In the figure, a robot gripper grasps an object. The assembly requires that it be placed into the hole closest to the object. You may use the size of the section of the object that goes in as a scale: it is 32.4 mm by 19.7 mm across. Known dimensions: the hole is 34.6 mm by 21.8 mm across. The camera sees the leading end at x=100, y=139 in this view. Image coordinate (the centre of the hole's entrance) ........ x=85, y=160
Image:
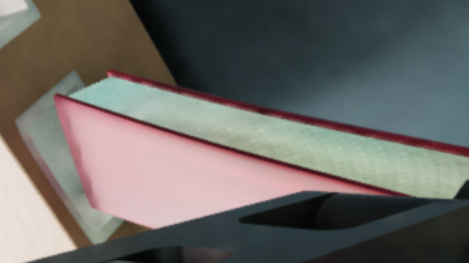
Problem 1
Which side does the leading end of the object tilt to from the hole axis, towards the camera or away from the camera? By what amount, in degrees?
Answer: away, 9.2°
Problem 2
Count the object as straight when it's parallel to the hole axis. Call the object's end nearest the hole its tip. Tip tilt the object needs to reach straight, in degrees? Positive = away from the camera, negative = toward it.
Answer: -9.2°
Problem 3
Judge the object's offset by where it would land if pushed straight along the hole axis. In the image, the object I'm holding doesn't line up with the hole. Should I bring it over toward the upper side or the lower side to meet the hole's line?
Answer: lower
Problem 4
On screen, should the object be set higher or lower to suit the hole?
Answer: lower
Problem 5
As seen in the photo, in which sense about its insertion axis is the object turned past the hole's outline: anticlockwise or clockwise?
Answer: clockwise
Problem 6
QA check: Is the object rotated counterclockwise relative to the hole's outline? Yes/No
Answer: No
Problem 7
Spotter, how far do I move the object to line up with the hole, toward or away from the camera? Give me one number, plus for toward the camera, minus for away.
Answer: +1.1 mm
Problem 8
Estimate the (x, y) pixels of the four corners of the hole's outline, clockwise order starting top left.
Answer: x=23, y=130, x=76, y=84, x=140, y=187, x=94, y=235
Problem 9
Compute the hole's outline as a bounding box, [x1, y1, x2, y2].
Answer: [23, 84, 140, 235]
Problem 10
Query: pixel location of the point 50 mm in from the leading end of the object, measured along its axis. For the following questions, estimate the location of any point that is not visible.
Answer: x=217, y=165
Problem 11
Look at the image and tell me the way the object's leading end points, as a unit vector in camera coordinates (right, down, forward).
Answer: [-0.67, -0.17, 0.72]
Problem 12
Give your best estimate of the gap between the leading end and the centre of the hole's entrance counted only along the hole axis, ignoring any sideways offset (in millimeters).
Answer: 6.4 mm
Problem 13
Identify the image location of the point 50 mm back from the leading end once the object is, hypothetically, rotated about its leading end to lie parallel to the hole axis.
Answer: x=238, y=116
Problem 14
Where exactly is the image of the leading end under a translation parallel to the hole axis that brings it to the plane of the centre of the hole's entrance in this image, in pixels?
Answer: x=85, y=141
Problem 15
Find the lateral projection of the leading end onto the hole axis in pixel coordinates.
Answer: x=100, y=158
